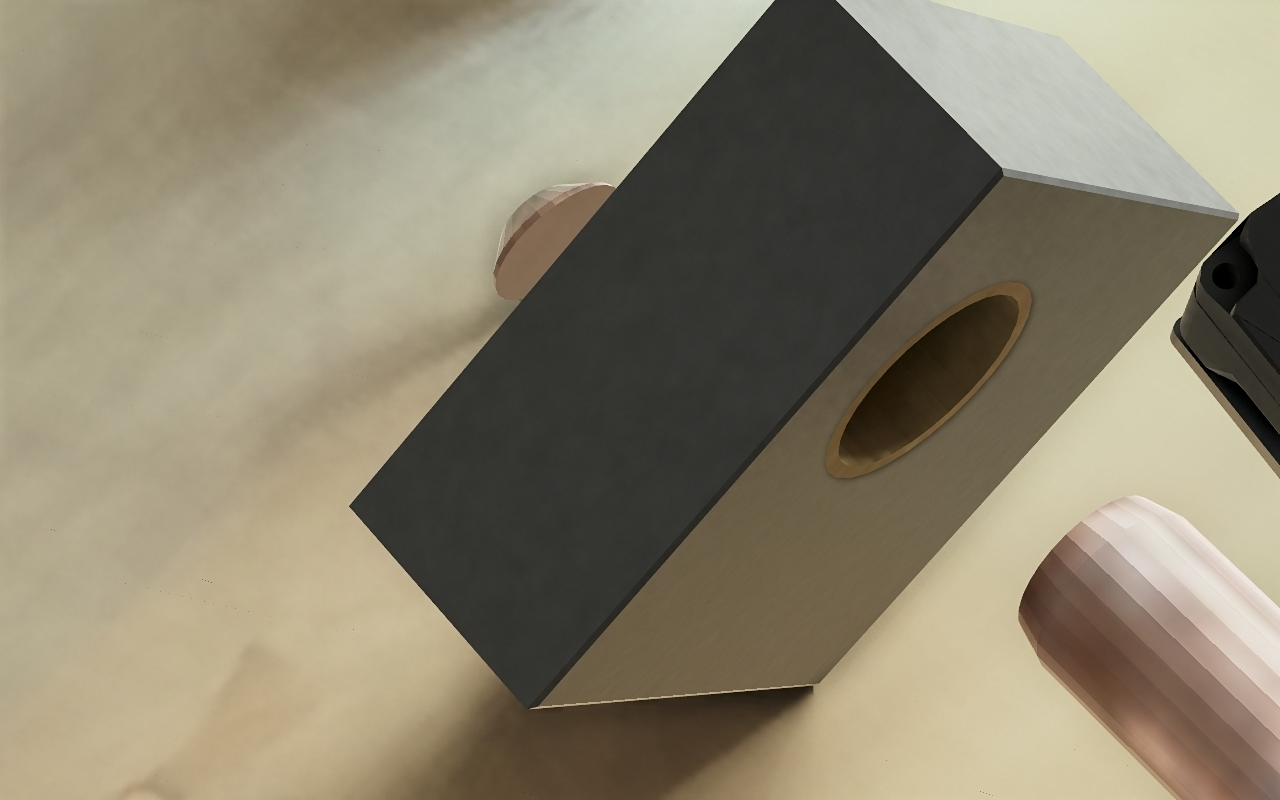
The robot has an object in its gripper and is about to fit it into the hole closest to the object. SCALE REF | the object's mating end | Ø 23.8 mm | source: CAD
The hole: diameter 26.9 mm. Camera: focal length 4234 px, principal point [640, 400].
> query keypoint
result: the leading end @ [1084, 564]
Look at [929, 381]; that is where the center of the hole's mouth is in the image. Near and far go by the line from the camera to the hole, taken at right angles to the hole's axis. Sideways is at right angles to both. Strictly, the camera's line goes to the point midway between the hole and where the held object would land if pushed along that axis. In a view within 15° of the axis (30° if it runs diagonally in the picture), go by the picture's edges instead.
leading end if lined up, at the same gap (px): [1064, 523]
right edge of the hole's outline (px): [1017, 297]

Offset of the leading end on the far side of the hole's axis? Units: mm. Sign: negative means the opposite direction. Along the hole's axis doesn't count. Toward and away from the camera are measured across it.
+19.2

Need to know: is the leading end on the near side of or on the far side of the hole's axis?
far side
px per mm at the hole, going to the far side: 2.7

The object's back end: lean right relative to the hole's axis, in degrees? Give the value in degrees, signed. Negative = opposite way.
+3

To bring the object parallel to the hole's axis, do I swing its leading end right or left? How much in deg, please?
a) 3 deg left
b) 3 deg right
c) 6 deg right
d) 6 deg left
b
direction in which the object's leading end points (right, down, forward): [-0.62, -0.62, 0.49]
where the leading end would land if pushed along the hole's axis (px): [953, 427]

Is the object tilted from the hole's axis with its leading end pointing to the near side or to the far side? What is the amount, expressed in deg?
far side, 9 deg

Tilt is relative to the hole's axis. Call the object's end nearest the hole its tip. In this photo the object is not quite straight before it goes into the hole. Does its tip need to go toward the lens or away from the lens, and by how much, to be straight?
Toward the lens, 9°
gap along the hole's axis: 22.7 mm
